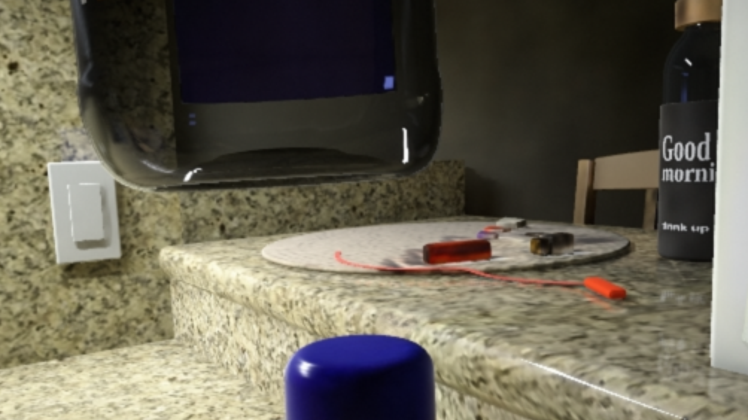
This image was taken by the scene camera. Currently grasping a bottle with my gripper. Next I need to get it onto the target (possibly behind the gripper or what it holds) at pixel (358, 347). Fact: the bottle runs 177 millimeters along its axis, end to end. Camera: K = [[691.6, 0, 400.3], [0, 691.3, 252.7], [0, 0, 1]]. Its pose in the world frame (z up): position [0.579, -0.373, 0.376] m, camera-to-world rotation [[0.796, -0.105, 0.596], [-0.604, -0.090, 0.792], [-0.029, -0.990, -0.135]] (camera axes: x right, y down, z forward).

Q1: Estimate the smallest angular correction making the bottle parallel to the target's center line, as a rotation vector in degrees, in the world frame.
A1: [4, -1, 0]
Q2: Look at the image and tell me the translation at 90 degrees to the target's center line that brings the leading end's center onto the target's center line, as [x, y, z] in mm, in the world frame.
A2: [14.5, -1.9, 0.0]
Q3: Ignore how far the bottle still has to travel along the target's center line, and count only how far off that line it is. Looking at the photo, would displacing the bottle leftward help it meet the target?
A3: No
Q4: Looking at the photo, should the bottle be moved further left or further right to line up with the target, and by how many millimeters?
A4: Further right, 13.4 mm
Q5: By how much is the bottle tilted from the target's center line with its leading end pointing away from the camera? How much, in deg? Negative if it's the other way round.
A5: -3.9
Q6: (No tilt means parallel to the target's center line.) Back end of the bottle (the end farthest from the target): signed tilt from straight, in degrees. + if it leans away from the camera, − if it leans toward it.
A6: 3.9°
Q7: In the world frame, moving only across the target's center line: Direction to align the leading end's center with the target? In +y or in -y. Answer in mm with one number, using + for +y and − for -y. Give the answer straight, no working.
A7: -1.9
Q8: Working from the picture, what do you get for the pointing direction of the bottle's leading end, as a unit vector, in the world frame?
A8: [-0.01, -0.07, -1.00]
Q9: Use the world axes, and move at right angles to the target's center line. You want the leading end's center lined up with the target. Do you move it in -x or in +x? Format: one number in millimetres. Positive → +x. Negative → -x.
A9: 14.5
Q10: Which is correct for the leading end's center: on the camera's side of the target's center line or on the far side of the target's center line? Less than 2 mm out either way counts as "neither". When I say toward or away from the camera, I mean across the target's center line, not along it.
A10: Camera's side
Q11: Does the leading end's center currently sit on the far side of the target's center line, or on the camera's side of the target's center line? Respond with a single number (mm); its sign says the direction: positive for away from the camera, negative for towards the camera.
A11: -5.7
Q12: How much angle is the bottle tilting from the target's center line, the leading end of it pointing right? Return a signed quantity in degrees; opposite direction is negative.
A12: 1.5
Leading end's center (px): (282, 184)
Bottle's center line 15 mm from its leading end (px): (276, 103)
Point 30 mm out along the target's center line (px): (353, 200)
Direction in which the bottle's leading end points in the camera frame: [0.06, 1.00, 0.07]
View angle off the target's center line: 74.6°
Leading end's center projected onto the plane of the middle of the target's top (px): (291, 359)
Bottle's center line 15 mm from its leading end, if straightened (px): (278, 102)
